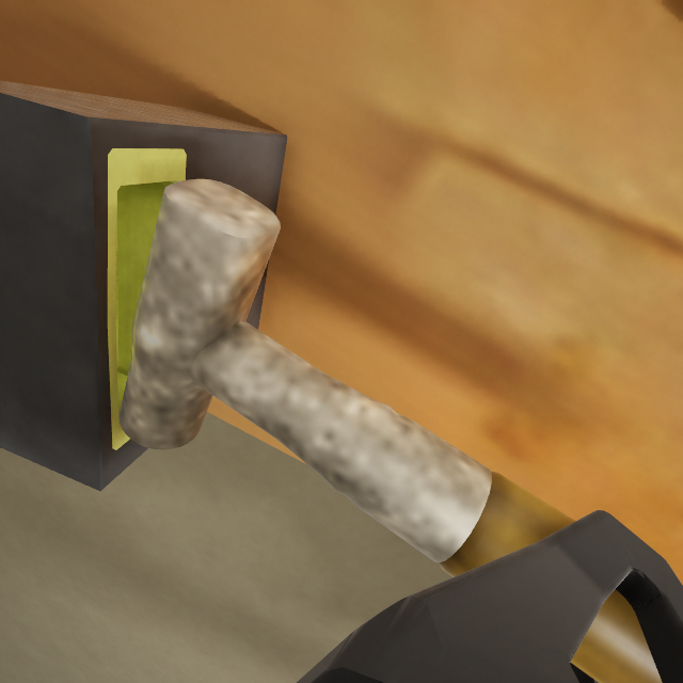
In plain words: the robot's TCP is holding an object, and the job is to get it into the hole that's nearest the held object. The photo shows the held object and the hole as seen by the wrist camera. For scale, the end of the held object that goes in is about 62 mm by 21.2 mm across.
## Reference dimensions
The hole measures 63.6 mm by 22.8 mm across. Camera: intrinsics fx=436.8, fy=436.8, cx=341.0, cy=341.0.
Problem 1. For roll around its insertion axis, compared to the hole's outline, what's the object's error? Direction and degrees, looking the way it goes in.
Counterclockwise 2.6°
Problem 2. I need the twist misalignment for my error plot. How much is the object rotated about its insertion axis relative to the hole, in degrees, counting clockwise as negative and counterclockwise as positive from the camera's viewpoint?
2.6°
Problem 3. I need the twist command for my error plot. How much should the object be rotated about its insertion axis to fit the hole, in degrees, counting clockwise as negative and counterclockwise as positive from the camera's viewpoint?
-2.6°
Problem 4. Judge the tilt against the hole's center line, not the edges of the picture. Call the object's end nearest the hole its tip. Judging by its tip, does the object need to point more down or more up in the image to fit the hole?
down
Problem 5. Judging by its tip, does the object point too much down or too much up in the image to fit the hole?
up
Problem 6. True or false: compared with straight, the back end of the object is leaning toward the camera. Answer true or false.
false
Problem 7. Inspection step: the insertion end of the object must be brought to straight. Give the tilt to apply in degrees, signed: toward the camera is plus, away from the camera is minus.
-3.5°
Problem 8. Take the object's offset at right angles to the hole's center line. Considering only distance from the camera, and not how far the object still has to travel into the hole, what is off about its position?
It is too close to the camera
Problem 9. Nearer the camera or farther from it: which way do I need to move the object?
Farther from it.
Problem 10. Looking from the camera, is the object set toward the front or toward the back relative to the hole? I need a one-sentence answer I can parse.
It is set toward the front.
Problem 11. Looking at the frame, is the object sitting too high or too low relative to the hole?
Too high
